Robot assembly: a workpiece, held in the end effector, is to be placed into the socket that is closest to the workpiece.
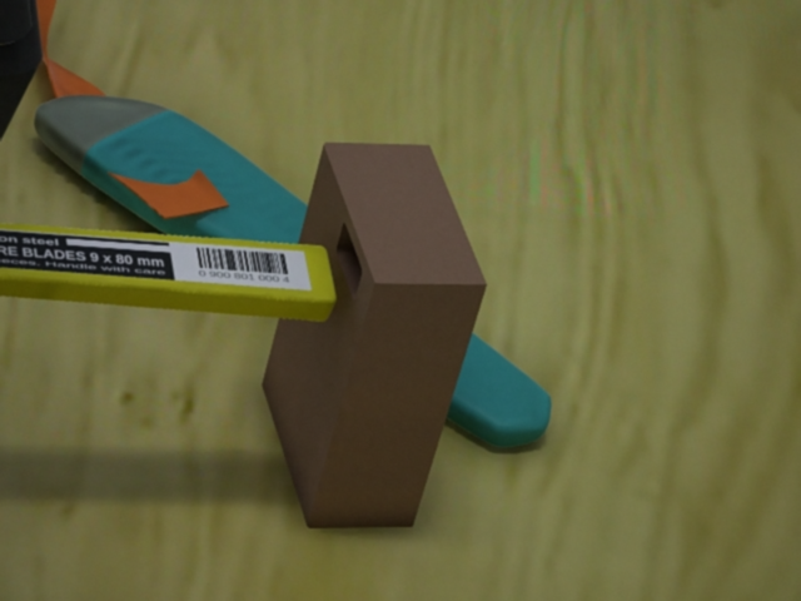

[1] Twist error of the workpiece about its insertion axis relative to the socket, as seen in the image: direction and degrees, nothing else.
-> clockwise 11°
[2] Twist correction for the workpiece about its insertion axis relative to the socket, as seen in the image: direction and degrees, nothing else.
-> counterclockwise 11°
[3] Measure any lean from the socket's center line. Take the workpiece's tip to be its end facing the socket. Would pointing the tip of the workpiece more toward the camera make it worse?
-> No
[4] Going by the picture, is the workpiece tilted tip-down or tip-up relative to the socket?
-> tip-down
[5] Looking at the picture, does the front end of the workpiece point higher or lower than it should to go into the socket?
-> lower
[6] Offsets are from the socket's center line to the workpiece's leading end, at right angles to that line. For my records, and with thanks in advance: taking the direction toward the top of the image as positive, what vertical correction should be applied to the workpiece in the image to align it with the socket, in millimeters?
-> +5.2 mm
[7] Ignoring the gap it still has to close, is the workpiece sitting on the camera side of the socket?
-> No
